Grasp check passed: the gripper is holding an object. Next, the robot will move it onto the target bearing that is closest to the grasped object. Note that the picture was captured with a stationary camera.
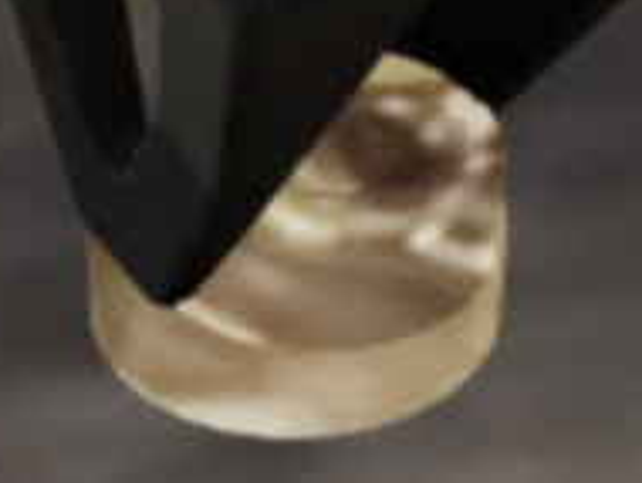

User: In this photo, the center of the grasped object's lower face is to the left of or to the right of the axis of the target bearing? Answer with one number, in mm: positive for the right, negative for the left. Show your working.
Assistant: Bottom at (317, 236), target bearing at (294, 221)
Gap along the axis ≈ 0.5 mm
Pushed straight on, it lands at (317, 240)
Its miss has a component of 23.1 px to the right
Scale that way ≈ 10.54 px/mm
Offset = 23.1 / 10.54 = 2.2 mm
So: 2.2

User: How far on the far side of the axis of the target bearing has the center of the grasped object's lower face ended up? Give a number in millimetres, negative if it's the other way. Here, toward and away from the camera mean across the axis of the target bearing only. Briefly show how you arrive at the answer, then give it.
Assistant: Bottom at (317, 236), target bearing at (294, 221)
Gap along the axis ≈ 0.5 mm
Pushed straight on, it lands at (317, 240)
Its miss has a component of 19.0 px nearer to the camera
Scale that way ≈ 6.38 px/mm
Offset = 19.0 / 6.38 = 3.0 mm
So: -3.0
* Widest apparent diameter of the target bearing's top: 420 px
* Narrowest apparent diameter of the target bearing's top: 251 px
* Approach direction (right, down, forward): [0.08, 0.71, 0.70]
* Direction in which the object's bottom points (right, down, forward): [0.06, 0.71, 0.70]
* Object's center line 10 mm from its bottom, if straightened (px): (318, 150)
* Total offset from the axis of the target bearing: 3.7 mm
